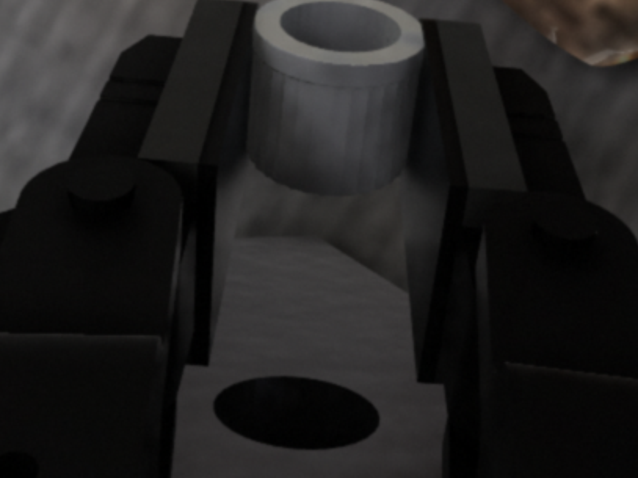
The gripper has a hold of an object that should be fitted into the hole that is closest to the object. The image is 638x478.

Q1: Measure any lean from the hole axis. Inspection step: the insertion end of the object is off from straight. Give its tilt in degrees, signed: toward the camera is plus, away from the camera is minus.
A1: -20°

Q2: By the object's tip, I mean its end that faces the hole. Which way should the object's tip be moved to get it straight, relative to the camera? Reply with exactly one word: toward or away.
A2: toward

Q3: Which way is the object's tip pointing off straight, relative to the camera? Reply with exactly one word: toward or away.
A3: away
